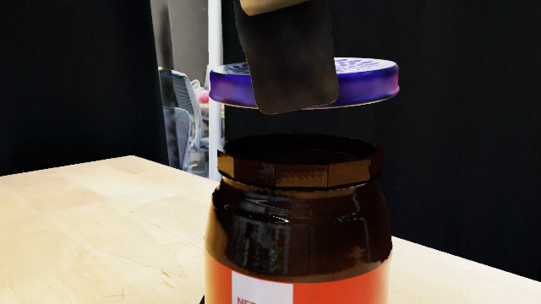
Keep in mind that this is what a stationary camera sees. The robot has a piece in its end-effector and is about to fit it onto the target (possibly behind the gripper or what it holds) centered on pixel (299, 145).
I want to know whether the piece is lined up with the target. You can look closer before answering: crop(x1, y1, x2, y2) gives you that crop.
crop(180, 0, 470, 290)
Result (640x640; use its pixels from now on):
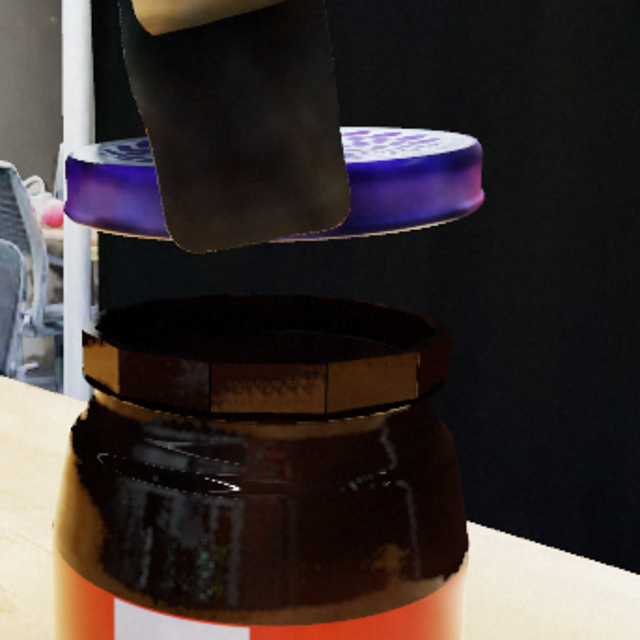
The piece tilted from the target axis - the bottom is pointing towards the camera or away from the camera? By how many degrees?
Away, 6°
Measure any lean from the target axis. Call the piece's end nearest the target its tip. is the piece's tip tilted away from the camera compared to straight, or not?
yes
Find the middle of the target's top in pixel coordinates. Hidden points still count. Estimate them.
(264, 321)
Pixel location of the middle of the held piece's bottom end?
(269, 201)
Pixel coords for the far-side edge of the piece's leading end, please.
(269, 175)
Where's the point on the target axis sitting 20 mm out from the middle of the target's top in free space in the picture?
(266, 201)
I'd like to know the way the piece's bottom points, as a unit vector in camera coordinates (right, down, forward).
[0.04, 0.95, 0.30]
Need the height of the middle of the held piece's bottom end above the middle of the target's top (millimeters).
20 mm
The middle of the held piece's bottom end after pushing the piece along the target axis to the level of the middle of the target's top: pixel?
(267, 321)
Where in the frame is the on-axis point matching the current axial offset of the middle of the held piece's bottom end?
(266, 201)
